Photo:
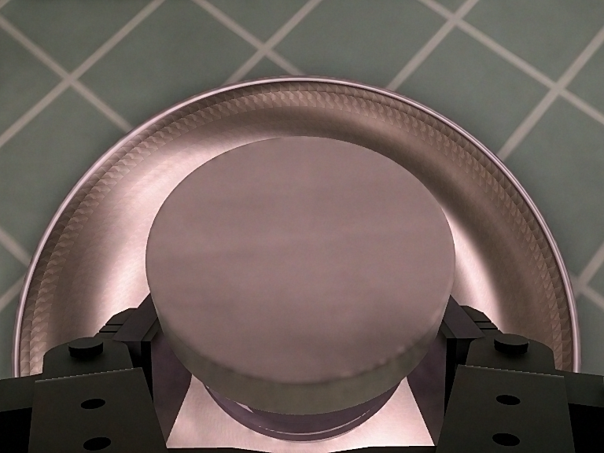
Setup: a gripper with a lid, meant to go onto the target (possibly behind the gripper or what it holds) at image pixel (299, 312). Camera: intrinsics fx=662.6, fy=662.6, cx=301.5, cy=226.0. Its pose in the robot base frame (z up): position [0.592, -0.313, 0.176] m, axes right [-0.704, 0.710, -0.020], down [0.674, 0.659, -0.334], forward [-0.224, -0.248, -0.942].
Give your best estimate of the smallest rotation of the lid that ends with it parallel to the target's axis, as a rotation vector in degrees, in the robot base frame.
[-13, 15, 0]
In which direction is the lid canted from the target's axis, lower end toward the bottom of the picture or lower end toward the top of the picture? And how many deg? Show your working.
Lower end at (300, 278)
10 mm back along its center line: (300, 245)
If it were straight, that would be at (299, 263)
The difference has a component of 19.1 px toward the top of the picture
At about 5.59 px/mm, that's 19.1 / 5.59 = 3.4 mm
Its upper end leans asin(3.4 / 10) = 20° that way, so its lower end points toward the bottom of the picture
So: 20 degrees down
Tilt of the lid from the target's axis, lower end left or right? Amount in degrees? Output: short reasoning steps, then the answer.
Lower end at (300, 278)
10 mm back along its center line: (300, 245)
If it were straight, that would be at (299, 263)
The difference has a component of 1.1 px right
At about 5.84 px/mm, that's 1.1 / 5.84 = 0.2 mm
Its upper end leans asin(0.2 / 10) = 1° that way, so its lower end points left
So: 1 degree left
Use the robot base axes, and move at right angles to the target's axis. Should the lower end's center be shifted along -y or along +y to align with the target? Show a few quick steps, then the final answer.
Move right ≈ -0.4 mm, along [-0.70, 0.71, 0.00]
Move toward the bottom of the picture ≈ 4.3 mm, along [0.71, 0.70, 0.00]
y: -0.4 × 0.71 + 4.3 × 0.7 = 2.7 mm
So: +y
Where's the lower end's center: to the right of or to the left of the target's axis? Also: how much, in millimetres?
0.4 mm right
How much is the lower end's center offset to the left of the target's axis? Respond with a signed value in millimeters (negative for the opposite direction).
-0.4
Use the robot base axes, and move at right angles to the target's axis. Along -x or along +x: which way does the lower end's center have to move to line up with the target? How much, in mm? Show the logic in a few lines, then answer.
Move right ≈ -0.4 mm, along [-0.70, 0.71, 0.00]
Move toward the bottom of the picture ≈ 4.3 mm, along [0.71, 0.70, 0.00]
x: -0.4 × -0.7 + 4.3 × 0.71 = 3.3 mm
So: 3.3 mm +x
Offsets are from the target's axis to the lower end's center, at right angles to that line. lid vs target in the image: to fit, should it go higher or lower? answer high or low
low
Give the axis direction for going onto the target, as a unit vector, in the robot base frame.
[0.00, 0.00, -1.00]
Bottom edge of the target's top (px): (299, 434)
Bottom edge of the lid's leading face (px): (300, 415)
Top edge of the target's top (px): (299, 204)
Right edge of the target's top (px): (416, 312)
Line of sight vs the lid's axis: 35 degrees
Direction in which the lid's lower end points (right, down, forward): [0.00, 0.64, 0.77]
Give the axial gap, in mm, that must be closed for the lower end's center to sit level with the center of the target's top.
Can't tell exactly when looking along the axis: probably 3 to 18 mm. A look from the side would help.
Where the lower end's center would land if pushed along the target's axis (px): (301, 291)
